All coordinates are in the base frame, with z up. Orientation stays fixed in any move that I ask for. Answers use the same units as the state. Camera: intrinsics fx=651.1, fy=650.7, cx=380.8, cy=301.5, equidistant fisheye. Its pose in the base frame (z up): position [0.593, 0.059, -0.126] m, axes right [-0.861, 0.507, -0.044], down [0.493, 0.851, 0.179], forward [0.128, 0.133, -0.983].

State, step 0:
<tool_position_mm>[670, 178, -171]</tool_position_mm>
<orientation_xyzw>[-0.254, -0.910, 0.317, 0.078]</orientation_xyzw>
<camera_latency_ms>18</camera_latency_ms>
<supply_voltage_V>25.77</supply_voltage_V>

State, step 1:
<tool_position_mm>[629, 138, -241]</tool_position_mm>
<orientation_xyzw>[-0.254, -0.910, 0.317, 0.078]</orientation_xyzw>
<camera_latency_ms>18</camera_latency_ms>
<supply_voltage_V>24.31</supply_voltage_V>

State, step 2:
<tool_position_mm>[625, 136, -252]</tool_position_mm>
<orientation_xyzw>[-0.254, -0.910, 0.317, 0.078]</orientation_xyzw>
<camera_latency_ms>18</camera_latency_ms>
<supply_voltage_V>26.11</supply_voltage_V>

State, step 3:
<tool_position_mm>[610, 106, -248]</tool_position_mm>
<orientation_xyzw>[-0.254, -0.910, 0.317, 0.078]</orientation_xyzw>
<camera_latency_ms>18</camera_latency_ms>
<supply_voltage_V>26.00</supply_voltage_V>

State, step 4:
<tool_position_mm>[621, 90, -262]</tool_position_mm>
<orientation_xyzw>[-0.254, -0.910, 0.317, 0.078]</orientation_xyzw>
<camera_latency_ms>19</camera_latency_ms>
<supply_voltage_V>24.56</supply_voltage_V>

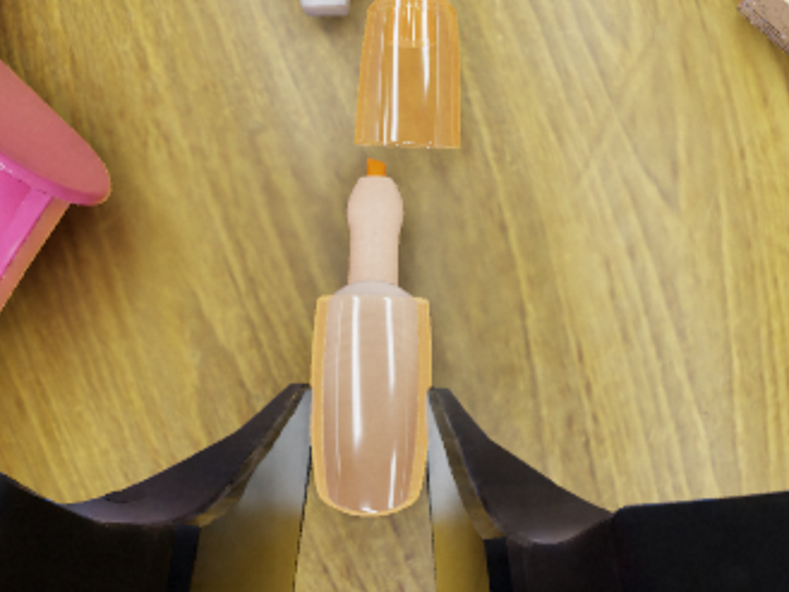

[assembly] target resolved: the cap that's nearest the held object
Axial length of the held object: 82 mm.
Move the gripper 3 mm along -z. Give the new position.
[621, 90, -265]
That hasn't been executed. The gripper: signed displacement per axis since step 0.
[-49, -88, -91]
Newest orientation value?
[-0.254, -0.910, 0.317, 0.078]
